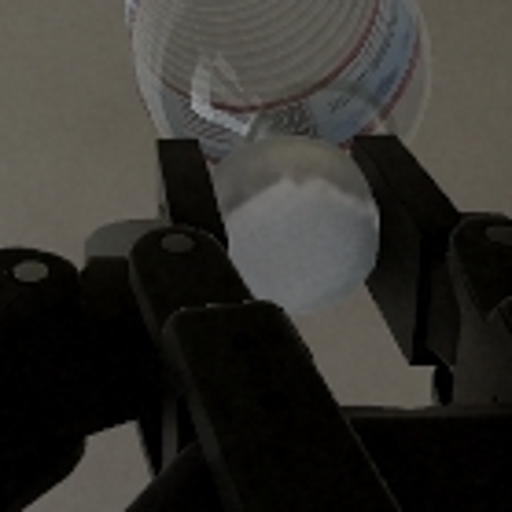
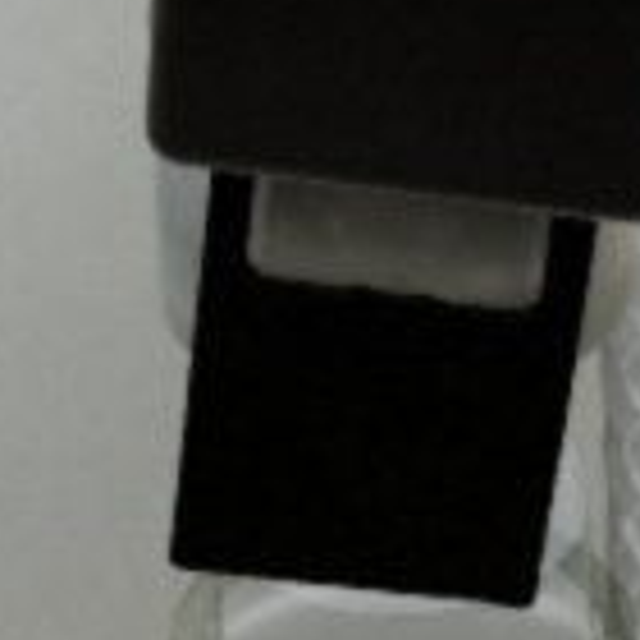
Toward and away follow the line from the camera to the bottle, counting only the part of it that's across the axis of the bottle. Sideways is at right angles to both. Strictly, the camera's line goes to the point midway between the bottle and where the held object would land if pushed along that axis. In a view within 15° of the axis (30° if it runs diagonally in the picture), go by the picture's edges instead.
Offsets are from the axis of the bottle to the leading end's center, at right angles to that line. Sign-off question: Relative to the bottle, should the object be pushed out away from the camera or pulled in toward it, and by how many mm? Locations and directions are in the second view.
In toward the camera, 10 mm
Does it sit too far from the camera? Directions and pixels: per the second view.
Yes.
